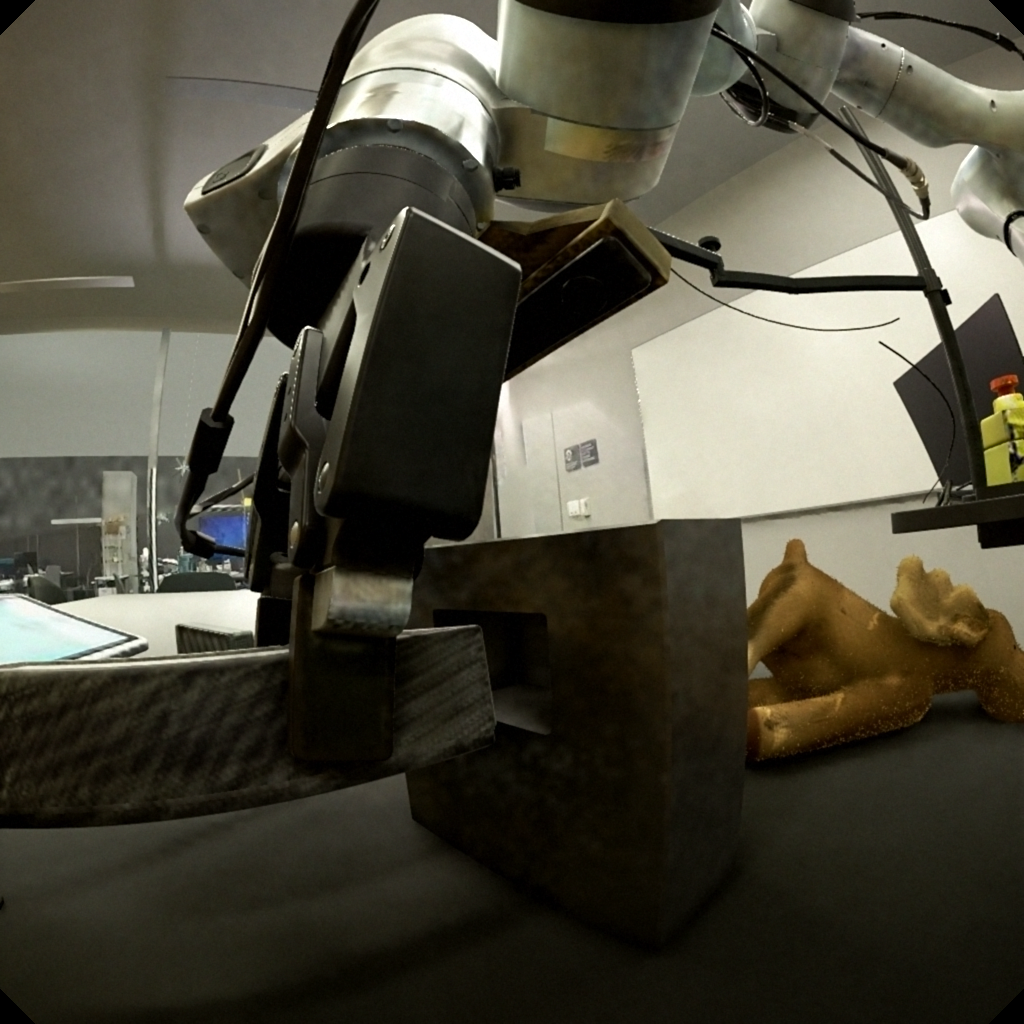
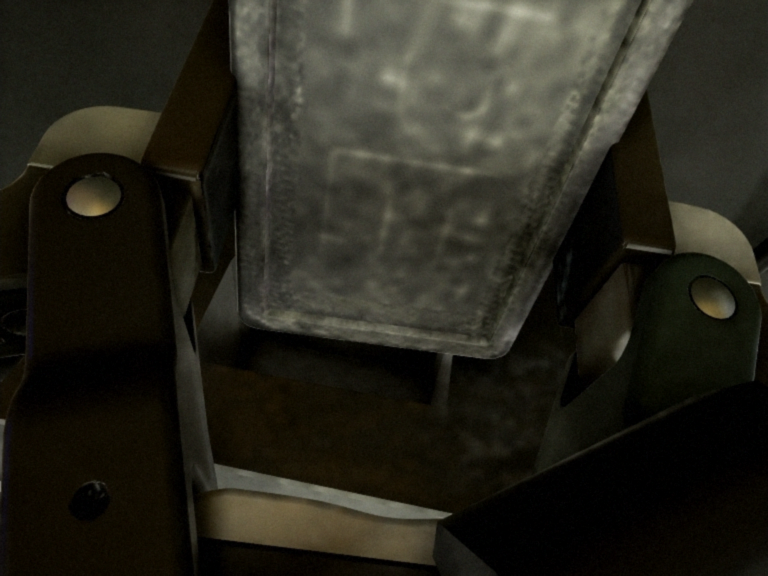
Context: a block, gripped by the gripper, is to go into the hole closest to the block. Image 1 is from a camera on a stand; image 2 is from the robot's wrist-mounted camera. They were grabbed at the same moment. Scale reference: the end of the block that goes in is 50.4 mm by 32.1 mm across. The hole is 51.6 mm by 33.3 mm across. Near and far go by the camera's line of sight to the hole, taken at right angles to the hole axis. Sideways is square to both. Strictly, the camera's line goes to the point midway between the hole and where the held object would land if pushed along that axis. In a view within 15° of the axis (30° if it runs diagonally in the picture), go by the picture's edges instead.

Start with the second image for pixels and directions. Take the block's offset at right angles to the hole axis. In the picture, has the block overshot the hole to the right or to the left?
It has overshot to the right.

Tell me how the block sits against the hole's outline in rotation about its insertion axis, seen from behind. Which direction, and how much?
Counterclockwise, 6 degrees

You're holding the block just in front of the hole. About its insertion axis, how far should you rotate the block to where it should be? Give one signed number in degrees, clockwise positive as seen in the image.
+6°

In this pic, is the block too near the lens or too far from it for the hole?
Too far

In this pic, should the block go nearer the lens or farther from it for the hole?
Nearer

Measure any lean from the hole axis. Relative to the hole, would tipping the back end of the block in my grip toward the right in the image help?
No

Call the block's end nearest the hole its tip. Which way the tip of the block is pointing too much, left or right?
It points too much to the left.
